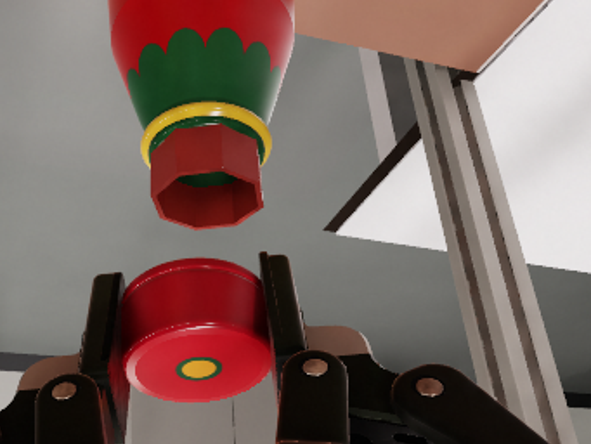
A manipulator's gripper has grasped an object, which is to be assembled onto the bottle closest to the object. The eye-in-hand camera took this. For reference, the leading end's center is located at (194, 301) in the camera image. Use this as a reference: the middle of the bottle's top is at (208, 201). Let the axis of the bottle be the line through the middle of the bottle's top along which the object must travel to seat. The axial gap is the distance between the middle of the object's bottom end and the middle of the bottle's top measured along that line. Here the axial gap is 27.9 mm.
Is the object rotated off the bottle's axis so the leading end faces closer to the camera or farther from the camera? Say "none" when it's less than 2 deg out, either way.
farther

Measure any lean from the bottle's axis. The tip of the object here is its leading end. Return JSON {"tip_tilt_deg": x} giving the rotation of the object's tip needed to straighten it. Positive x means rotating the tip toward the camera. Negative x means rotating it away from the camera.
{"tip_tilt_deg": 11}

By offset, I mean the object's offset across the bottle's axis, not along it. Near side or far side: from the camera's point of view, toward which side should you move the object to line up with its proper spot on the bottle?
Near side

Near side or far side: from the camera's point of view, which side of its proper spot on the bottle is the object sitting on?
Far side

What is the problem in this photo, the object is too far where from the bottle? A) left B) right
A

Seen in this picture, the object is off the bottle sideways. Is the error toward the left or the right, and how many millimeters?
Toward the left, 4.3 mm

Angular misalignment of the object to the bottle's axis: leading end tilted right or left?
left
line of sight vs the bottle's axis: 57 deg
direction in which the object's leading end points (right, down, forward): [-0.06, -0.77, 0.64]
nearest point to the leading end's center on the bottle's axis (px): (211, 298)
